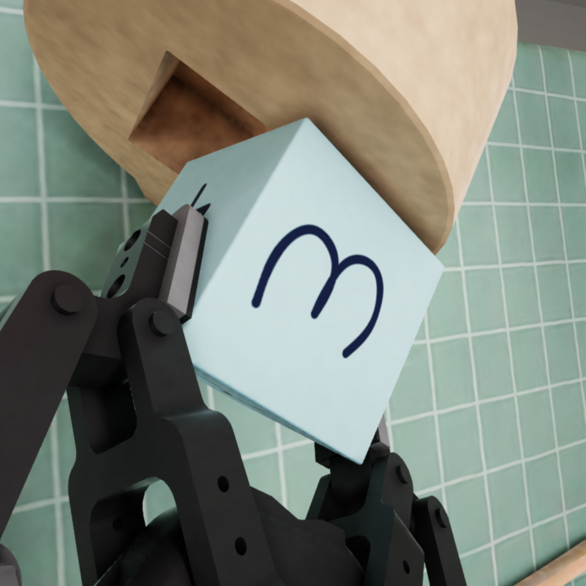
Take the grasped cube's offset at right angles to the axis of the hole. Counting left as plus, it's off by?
-31.6 mm
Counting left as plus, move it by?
31.6 mm
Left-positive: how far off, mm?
-31.6 mm
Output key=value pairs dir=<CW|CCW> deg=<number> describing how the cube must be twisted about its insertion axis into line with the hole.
dir=CCW deg=12.2
